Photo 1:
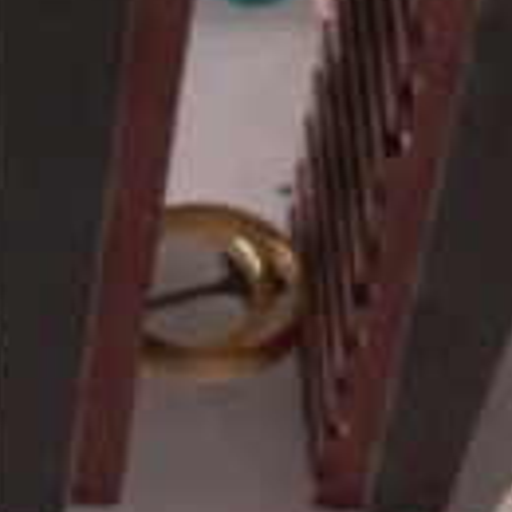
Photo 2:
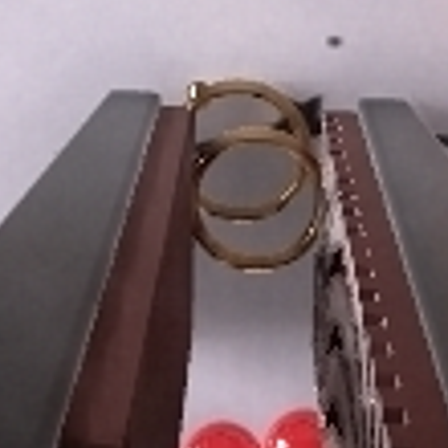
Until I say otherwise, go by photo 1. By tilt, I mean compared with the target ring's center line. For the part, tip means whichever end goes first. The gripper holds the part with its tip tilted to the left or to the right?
The tip is tilted to the left.
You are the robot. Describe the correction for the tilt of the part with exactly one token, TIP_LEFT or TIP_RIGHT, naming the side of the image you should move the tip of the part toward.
TIP_RIGHT
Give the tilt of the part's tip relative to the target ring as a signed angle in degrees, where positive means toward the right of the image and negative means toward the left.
-4°
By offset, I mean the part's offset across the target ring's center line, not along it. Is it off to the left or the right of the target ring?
right
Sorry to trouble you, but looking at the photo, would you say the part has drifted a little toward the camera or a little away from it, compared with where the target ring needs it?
toward
